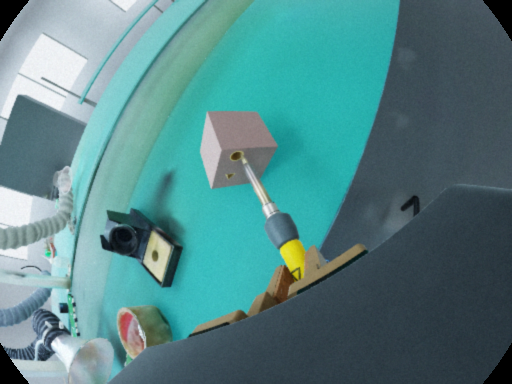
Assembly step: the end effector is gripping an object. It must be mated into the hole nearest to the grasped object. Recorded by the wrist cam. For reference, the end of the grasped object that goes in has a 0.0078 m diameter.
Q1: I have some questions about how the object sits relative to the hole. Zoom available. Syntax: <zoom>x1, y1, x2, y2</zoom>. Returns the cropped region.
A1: <zoom>200, 110, 300, 210</zoom>
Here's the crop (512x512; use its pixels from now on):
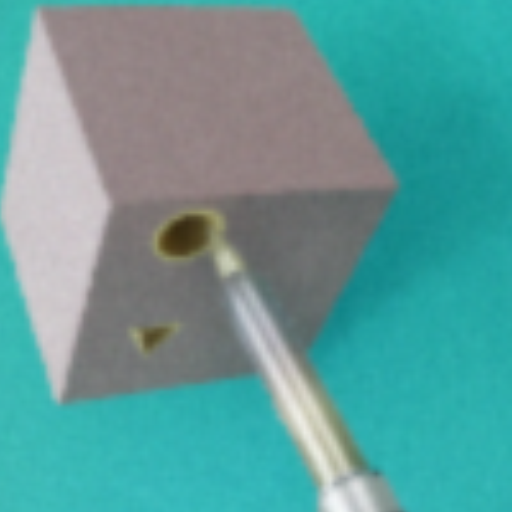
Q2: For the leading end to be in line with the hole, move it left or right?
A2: Left
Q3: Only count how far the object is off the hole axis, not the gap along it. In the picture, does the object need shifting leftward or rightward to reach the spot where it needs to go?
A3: It needs shifting leftward.
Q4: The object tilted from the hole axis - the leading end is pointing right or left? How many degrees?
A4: 3° left
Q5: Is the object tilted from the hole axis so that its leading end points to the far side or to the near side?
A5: Far side
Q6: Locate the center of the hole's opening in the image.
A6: (188, 235)
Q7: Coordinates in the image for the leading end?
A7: (208, 226)
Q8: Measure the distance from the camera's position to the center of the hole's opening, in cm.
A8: 17.8 cm
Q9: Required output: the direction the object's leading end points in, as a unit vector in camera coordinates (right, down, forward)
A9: [-0.39, -0.75, 0.54]
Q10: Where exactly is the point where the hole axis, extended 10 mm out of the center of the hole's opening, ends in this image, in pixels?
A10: (207, 280)
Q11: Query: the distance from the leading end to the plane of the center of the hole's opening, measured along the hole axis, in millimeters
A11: 1
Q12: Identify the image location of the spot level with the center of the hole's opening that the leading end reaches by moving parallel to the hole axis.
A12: (206, 221)
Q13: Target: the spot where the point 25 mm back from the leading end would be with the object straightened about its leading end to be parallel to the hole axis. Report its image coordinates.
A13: (260, 344)
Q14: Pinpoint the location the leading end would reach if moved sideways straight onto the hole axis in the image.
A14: (190, 240)
